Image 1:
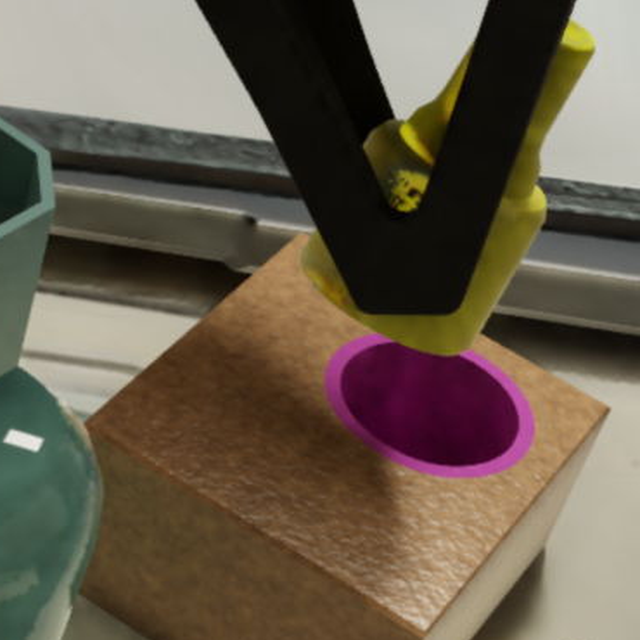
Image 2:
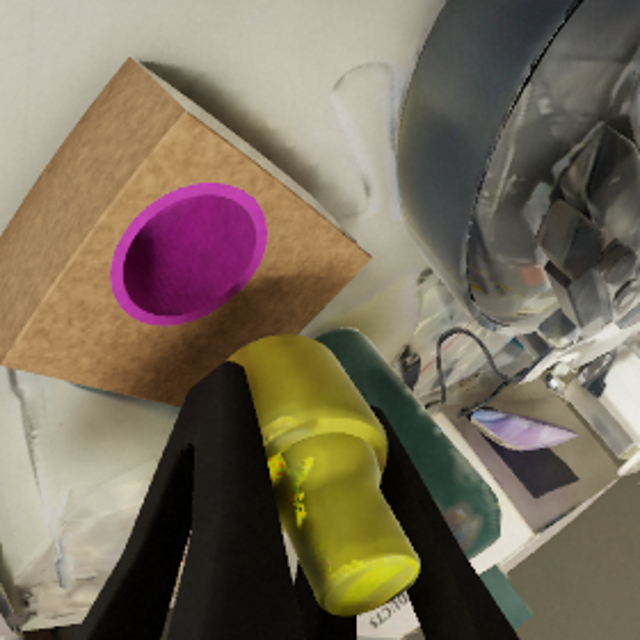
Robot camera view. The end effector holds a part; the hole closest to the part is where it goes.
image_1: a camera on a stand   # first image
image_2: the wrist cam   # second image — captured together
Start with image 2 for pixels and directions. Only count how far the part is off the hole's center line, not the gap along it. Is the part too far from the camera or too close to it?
Too far from the camera, by 18.7 mm.
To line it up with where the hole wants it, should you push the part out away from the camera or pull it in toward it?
Pull in
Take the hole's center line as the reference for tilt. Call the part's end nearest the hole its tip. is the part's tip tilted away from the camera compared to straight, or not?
yes
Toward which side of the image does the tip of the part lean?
Right
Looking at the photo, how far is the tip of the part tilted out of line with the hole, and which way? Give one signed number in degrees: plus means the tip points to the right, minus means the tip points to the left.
4°
